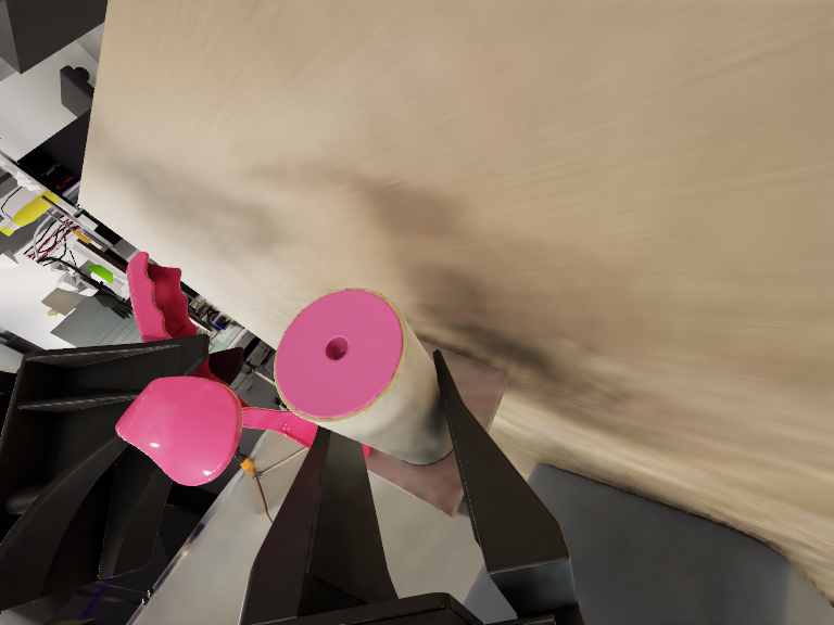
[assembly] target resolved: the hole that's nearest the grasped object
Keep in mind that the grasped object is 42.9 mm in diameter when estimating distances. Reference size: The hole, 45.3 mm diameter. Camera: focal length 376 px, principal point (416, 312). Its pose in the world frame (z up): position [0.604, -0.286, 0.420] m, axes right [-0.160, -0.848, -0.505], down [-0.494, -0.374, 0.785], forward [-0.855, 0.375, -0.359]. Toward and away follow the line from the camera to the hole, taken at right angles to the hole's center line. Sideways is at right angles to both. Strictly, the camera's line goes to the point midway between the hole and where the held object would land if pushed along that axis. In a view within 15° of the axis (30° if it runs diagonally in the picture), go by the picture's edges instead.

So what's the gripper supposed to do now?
Tilt the grasped object's rear end 6° right, pivoting on its leading end. Move the grasped object 1.0 mm left and 5.1 mm to the far side. Then guide it straight in.

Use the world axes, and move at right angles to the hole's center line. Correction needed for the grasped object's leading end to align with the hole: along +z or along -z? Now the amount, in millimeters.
-z, 1.5 mm

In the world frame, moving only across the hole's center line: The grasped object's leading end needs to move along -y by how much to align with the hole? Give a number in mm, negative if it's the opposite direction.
-5.0

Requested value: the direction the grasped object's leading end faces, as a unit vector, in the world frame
[-0.99, -0.08, -0.08]

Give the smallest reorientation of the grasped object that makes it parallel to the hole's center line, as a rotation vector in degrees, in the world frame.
[0, 5, -4]

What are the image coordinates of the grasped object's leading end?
(422, 420)

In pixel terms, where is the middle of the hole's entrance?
(422, 424)

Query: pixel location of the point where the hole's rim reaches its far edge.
(403, 393)

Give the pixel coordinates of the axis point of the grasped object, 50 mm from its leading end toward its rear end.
(391, 394)

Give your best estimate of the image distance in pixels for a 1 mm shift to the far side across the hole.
1.7

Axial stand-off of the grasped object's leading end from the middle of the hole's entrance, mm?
24.2 mm

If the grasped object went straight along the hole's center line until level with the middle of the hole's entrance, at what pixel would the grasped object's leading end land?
(428, 431)
